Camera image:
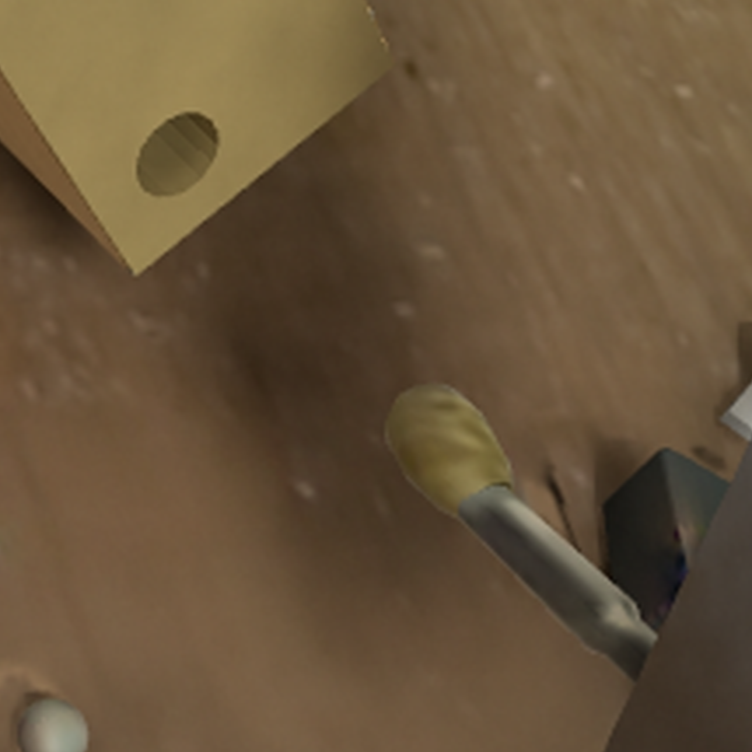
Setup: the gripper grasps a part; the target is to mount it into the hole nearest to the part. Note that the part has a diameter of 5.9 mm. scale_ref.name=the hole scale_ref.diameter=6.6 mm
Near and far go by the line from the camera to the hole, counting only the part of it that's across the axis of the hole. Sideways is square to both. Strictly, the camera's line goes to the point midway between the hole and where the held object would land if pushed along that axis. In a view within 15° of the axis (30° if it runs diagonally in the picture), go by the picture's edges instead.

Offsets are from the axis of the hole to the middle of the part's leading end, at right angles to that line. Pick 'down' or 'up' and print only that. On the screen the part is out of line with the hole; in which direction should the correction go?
up

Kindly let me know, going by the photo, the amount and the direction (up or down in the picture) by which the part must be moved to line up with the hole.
Up, 2 mm
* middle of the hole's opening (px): [177, 155]
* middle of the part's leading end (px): [402, 403]
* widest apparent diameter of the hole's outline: 96 px
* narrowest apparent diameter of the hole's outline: 66 px
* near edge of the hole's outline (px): [152, 131]
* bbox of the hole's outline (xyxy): [136, 112, 218, 197]
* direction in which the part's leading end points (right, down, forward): [-0.56, -0.55, 0.62]
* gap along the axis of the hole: 28 mm
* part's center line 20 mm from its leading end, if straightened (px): [613, 606]
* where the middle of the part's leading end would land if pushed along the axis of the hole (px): [162, 172]
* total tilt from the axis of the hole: 0°
